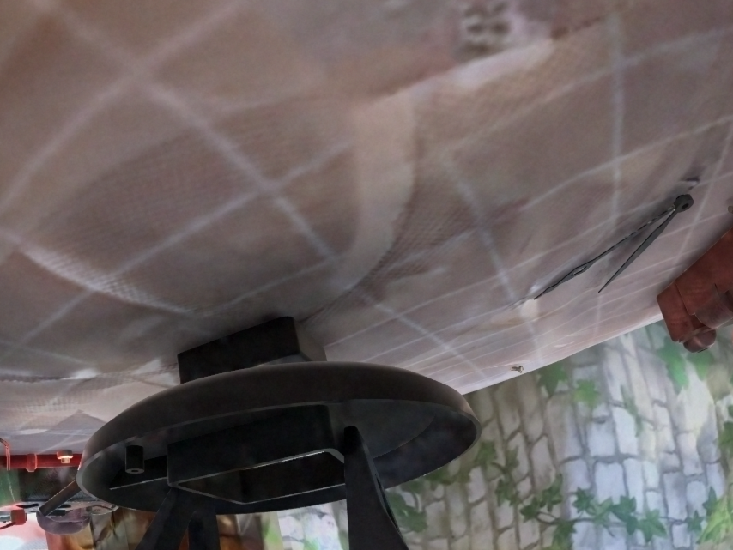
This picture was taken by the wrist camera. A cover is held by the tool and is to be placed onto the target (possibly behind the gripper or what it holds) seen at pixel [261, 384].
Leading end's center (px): [270, 443]
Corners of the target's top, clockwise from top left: [176, 390], [298, 351], [334, 379], [234, 408]

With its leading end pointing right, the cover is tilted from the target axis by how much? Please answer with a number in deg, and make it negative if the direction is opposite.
+4

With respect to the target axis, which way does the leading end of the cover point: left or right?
Right

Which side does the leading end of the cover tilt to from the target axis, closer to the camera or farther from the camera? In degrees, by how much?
9 deg farther

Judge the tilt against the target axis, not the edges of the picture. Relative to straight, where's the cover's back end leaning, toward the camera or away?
It's leaning toward the camera.

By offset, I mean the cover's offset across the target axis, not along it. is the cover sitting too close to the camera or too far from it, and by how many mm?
too close to the camera, 13 mm

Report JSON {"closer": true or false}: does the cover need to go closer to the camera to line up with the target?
{"closer": false}
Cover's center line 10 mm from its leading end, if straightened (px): [276, 472]
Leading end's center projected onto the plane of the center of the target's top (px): [257, 374]
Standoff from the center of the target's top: 24 mm
